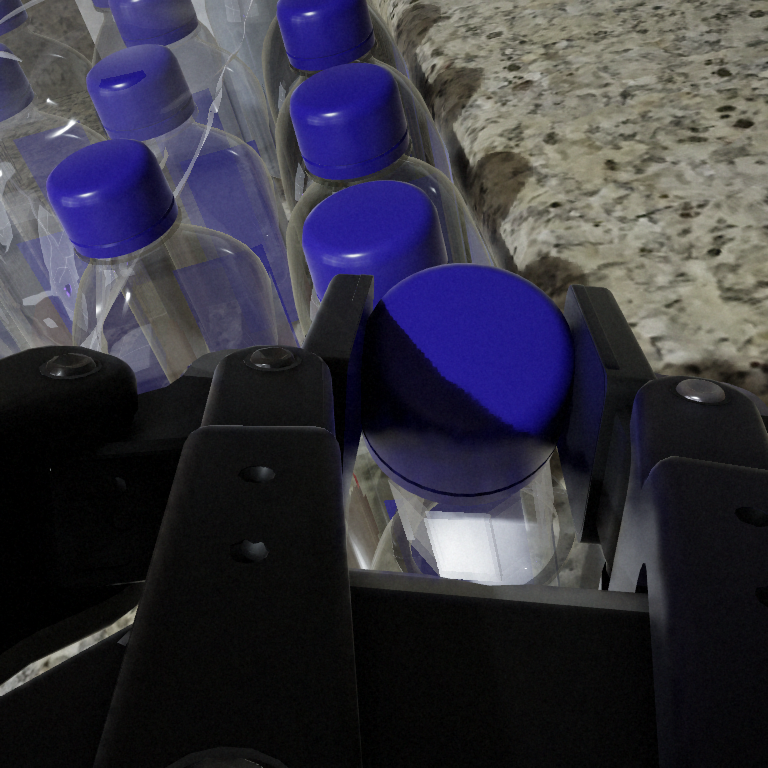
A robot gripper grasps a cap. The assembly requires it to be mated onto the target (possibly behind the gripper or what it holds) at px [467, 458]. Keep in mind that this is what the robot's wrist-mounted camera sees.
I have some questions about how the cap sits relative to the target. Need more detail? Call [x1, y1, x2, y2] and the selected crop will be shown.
[250, 200, 640, 590]
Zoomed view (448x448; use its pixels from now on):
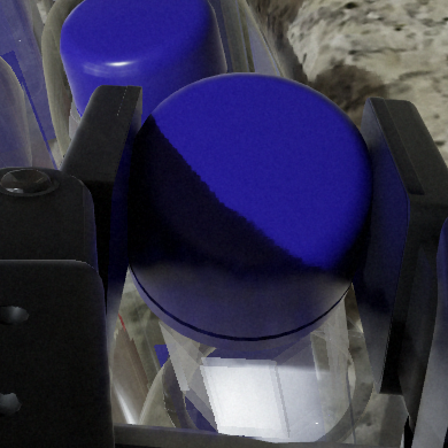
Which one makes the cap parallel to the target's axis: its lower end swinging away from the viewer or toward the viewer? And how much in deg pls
Toward, 16°
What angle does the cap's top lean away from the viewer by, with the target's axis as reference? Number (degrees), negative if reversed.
-16
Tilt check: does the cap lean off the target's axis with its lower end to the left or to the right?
Left
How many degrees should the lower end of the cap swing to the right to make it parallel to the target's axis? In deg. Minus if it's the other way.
10
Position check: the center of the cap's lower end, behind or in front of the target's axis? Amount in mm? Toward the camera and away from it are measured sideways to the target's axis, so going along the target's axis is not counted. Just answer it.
Behind, 3 mm
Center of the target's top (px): [249, 296]
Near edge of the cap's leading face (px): [257, 351]
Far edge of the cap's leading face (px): [225, 150]
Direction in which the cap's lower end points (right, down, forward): [0.01, 0.52, 0.85]
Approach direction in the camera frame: [0.21, 0.70, 0.68]
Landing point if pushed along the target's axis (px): [248, 281]
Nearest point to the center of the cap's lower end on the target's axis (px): [241, 260]
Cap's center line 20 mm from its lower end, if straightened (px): [216, 132]
